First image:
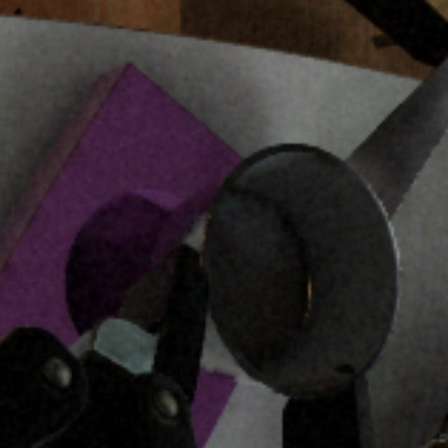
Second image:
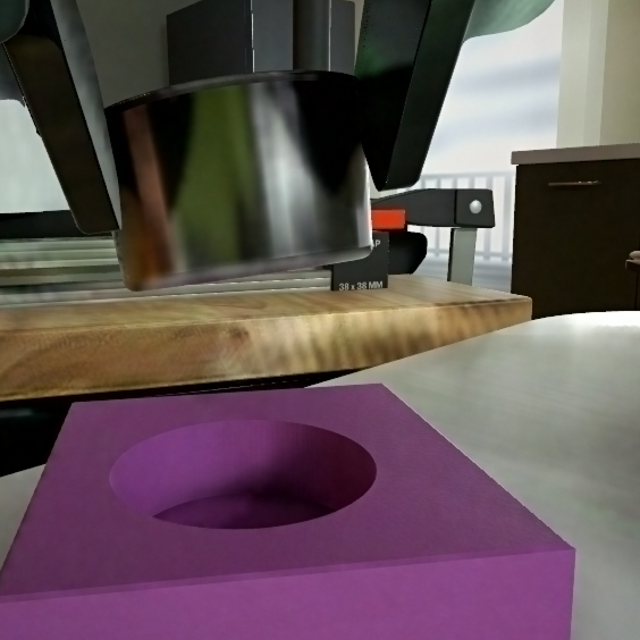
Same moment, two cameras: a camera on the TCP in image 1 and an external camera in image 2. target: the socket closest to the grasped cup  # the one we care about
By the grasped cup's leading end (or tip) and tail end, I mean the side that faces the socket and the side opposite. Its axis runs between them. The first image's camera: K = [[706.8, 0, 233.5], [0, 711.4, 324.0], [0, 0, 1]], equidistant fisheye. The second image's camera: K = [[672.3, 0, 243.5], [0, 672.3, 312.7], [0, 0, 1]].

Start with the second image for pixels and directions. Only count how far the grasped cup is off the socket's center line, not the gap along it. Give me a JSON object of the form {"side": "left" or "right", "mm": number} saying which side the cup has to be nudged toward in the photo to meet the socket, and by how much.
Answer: {"side": "left", "mm": 2.3}

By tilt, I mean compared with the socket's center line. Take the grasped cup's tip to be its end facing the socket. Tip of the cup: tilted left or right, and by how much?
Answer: Right by 7°

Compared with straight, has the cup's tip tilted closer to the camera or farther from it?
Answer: Closer to the camera.

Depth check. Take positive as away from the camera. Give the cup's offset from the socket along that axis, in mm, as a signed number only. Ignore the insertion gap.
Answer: +4.0
